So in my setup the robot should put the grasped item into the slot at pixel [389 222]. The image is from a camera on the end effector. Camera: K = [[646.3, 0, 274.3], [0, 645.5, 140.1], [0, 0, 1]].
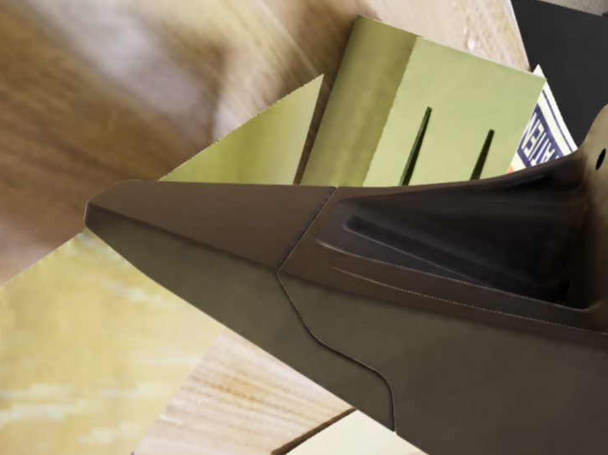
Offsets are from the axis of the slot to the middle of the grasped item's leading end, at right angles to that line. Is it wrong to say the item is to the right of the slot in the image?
Yes
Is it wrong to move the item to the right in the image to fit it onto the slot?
No
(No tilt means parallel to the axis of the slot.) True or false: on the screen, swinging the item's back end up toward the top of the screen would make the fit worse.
False
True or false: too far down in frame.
False
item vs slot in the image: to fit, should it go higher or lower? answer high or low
low
